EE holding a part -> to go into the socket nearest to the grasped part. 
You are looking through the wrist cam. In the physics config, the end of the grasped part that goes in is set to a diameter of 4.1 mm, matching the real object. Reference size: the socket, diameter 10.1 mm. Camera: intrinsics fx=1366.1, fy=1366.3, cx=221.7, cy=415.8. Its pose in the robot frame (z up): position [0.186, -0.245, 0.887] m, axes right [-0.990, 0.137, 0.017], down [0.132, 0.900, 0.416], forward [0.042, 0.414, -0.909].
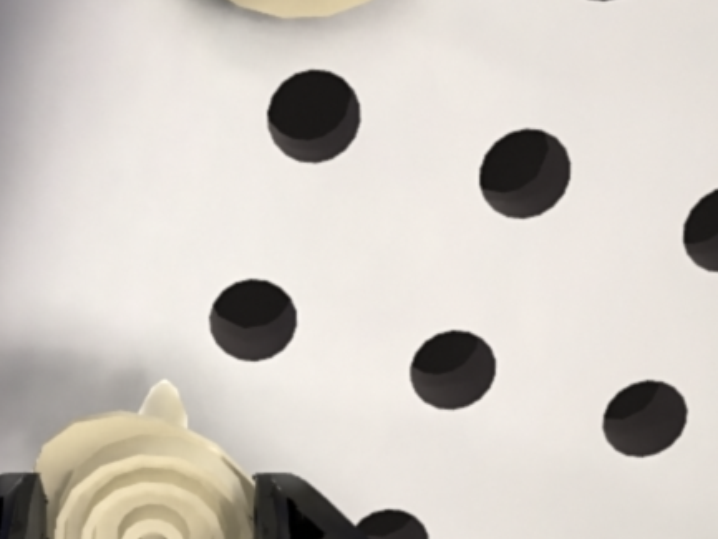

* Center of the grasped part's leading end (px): [165, 378]
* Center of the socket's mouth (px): [253, 320]
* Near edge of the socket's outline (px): [252, 278]
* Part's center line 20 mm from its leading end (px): [159, 455]
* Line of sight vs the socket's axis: 21°
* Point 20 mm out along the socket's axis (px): [260, 389]
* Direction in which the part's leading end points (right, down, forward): [-0.01, -0.40, 0.92]
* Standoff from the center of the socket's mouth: 9 mm
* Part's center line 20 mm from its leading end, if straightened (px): [160, 459]
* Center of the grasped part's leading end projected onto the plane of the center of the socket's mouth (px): [166, 348]

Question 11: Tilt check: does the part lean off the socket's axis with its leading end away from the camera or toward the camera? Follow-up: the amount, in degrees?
1° away

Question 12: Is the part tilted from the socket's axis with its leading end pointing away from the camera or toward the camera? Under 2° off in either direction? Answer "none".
none

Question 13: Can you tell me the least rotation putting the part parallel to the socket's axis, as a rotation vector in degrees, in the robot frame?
[-1, 0, 0]

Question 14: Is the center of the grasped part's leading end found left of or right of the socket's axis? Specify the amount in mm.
10 mm left

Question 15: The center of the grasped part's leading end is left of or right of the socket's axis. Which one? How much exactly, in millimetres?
10 mm left

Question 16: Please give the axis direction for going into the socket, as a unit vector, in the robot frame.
[0.00, 0.00, -1.00]

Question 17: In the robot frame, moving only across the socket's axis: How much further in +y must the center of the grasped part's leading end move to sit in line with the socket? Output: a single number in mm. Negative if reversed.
-2

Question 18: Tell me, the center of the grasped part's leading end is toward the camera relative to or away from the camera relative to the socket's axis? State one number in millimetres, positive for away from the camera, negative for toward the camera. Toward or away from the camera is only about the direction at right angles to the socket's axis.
3
